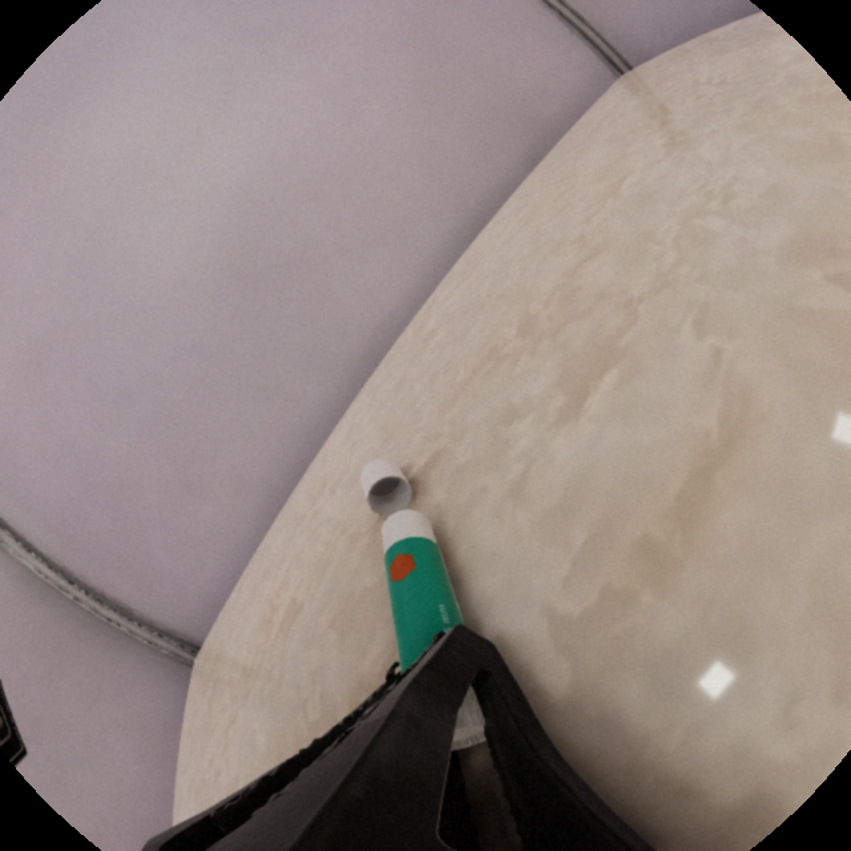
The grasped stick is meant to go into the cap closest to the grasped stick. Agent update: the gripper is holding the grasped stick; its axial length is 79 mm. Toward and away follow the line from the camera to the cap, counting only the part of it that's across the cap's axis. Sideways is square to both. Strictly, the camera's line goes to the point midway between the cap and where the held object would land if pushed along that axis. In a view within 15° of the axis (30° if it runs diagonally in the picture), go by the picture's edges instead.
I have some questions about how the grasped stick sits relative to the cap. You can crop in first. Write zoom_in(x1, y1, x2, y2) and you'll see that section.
zoom_in(300, 430, 570, 700)
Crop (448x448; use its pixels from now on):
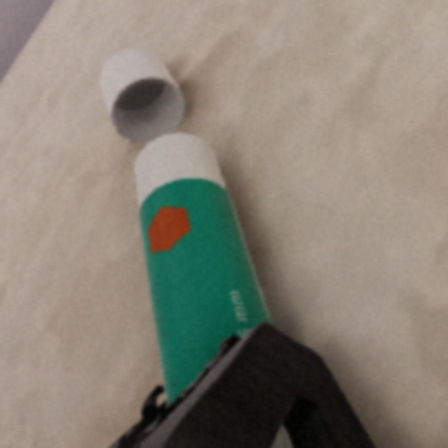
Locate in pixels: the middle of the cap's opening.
(148, 111)
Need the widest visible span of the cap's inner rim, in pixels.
72 px
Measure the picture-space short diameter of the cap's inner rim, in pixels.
63 px
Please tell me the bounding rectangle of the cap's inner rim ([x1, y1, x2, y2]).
[113, 78, 183, 143]
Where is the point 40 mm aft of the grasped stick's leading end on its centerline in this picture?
(207, 306)
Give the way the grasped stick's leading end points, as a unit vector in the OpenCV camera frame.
[-0.18, -0.39, 0.90]
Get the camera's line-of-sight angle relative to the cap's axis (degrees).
29°
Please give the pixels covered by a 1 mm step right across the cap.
3.9
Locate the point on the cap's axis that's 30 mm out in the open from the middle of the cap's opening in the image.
(179, 172)
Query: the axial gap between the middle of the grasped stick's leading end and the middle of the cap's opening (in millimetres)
23.8 mm
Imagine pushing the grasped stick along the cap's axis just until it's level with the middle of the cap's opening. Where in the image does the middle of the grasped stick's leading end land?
(151, 117)
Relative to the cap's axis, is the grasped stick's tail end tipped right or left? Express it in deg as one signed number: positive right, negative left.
-9
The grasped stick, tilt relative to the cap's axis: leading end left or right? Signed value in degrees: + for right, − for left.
9
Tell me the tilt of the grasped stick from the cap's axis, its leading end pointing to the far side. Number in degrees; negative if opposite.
-5
